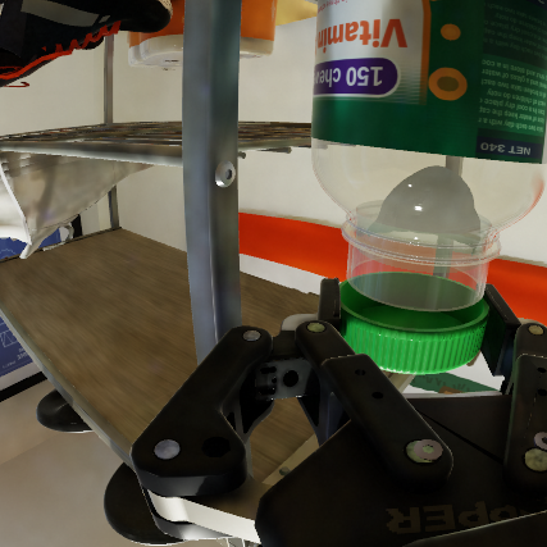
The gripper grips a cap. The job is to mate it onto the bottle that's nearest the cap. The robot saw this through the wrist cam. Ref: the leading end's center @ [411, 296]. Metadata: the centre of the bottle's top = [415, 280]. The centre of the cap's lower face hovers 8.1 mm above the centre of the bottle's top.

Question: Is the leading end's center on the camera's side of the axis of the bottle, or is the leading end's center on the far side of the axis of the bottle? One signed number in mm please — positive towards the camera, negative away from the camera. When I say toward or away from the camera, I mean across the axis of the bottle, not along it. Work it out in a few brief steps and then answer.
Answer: Leading end at [411, 296], bottle at [415, 280]
Gap along the axis ≈ 8.1 mm
Pushed straight on, it lands at [414, 276]
Its miss has a component of 3.8 px away from the camera
Scale that way ≈ 1.02 px/mm
Offset = 3.8 / 1.02 = 3.7 mm
So: -3.7
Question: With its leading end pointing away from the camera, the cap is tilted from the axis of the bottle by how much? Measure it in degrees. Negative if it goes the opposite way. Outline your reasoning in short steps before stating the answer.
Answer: Leading end at [411, 296]
10 mm back along its center line: [409, 320]
If it were straight, that would be at [408, 320]
The difference has a component of 0.6 px towards the camera
At about 1.2 px/mm, that's 0.6 / 1.2 = 0.5 mm
Its back end leans asin(0.5 / 10) = 3° that way, so its leading end points away from the camera
So: 3
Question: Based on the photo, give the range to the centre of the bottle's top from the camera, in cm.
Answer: 15.3 cm
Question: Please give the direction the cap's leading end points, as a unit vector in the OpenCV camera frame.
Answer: [0.03, -0.97, -0.25]
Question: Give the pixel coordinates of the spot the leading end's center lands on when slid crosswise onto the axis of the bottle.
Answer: [412, 300]
